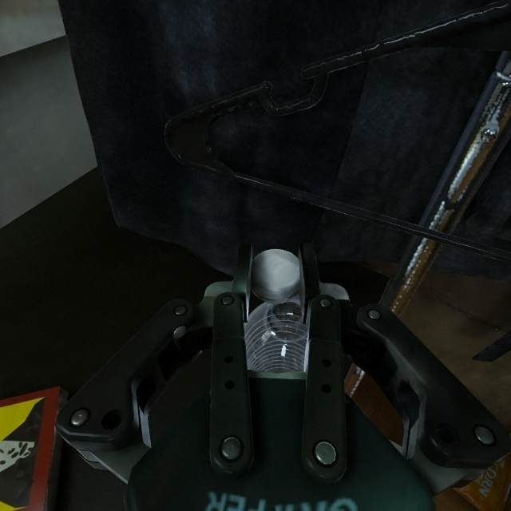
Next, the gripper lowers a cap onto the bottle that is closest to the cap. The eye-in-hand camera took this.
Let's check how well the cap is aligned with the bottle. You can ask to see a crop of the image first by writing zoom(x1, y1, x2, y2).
zoom(230, 250, 350, 370)
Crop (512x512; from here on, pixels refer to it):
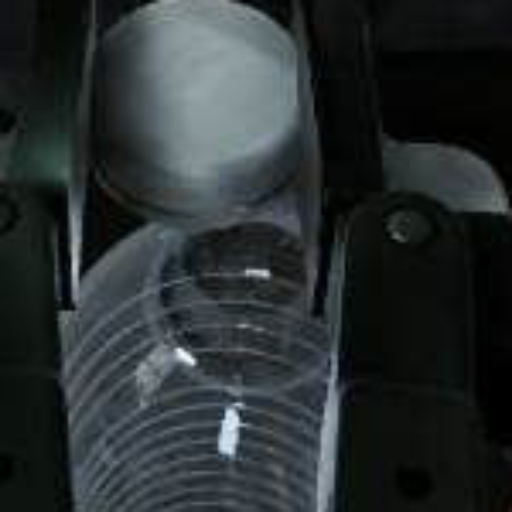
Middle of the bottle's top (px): [253, 250]
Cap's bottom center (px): [195, 135]
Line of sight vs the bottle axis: 31°
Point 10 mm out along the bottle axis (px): [257, 209]
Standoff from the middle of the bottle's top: 17 mm
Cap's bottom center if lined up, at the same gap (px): [260, 180]

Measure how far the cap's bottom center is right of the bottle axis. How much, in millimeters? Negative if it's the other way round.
-8

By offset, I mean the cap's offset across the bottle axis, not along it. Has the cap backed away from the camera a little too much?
Yes
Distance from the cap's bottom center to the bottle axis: 10 mm
